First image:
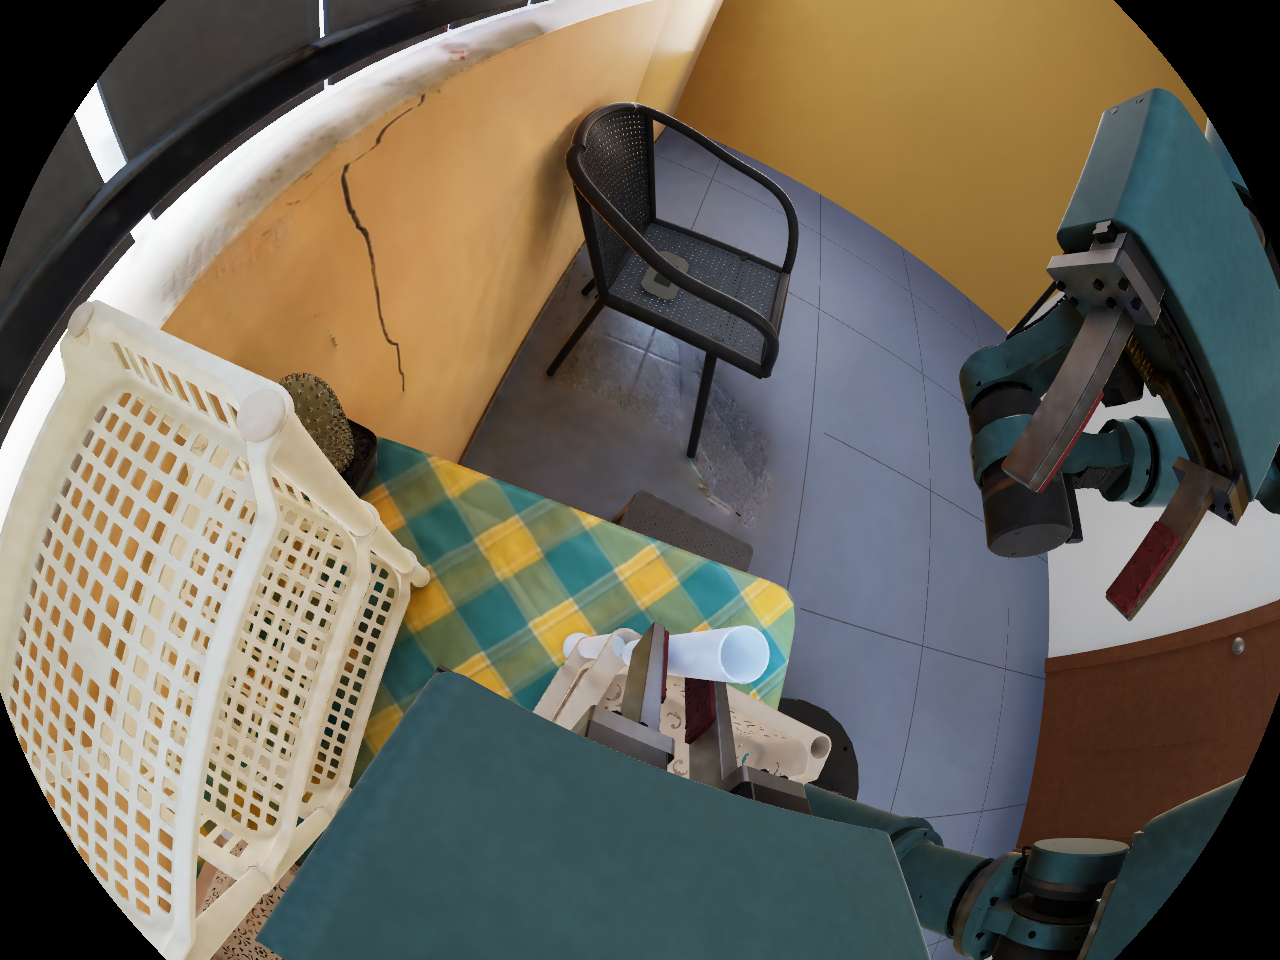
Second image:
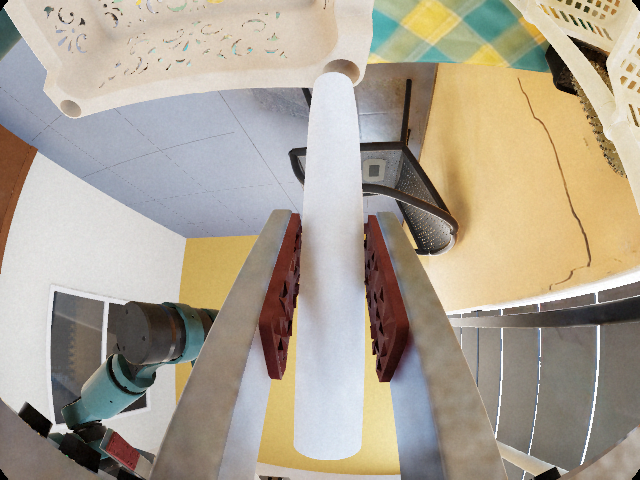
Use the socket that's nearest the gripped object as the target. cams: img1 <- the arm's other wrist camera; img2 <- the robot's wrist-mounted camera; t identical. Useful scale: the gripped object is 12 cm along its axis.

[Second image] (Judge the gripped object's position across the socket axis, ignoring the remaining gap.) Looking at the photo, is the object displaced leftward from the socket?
Yes
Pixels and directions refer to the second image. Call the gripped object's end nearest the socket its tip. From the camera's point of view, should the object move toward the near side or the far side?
Toward the far side.
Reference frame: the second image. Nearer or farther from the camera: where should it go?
farther
